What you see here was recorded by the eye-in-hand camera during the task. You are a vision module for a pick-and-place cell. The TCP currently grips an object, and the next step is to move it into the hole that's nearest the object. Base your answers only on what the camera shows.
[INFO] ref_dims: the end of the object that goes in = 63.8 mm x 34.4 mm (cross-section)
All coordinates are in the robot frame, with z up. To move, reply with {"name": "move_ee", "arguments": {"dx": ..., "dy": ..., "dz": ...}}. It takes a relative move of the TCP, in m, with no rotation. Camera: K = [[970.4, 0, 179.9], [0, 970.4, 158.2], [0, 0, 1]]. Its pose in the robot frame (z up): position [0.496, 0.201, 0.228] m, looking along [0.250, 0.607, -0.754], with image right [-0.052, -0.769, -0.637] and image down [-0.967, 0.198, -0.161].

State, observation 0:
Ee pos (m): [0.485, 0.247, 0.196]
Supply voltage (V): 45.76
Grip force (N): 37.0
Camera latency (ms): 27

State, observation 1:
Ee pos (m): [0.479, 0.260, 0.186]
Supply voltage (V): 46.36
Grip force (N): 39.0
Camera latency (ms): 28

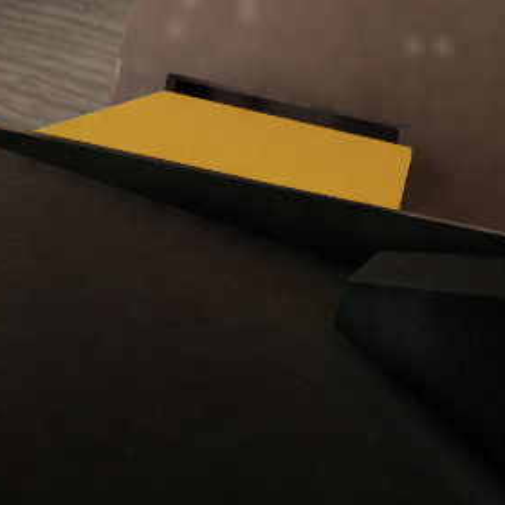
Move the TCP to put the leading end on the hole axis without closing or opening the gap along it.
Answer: {"name": "move_ee", "arguments": {"dx": 0.001, "dy": -0.001, "dz": 0.000}}
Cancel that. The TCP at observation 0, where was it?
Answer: [0.485, 0.247, 0.196]
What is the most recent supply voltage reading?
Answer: 46.36 V
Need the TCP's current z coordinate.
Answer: 0.186 m
